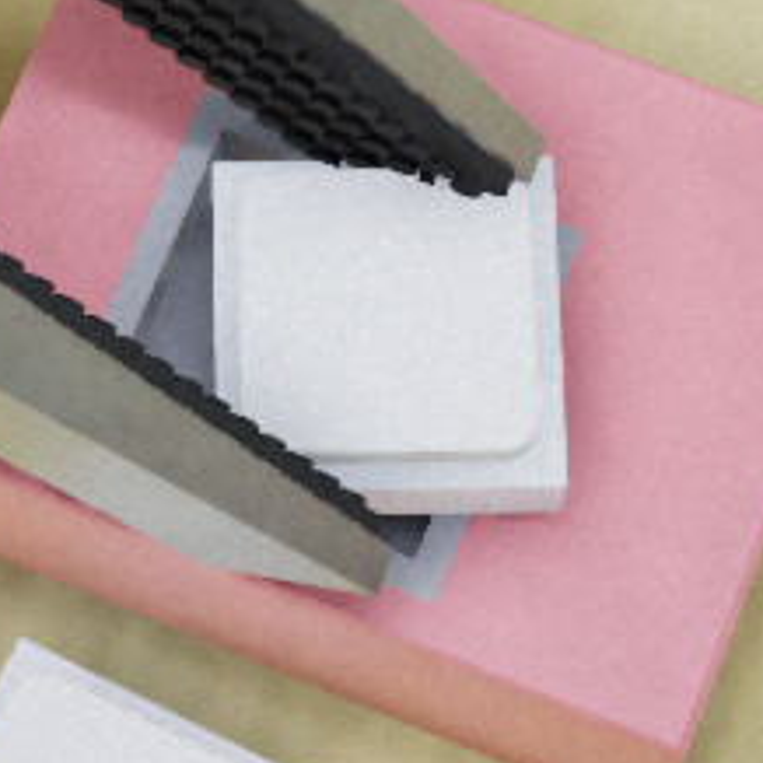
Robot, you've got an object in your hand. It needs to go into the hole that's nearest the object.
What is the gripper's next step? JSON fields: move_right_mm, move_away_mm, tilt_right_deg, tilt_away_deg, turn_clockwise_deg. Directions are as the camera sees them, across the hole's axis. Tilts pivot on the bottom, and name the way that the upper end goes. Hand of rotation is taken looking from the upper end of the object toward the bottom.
{"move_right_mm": -6.4, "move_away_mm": 1.3, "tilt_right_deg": 0, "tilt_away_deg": 1, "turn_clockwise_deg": 23}
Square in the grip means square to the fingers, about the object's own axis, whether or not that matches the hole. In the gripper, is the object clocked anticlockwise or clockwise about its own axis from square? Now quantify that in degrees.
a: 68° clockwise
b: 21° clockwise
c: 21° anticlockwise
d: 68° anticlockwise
c
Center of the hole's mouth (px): (317,339)
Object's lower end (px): (385,351)
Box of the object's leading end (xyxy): [214, 187, 561, 518]
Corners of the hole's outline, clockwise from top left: (223,127), (541,249), (414,559), (90,429)
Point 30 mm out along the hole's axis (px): (319,235)
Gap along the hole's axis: 1.7 mm
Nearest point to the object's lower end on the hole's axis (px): (317,333)
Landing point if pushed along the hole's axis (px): (384,356)
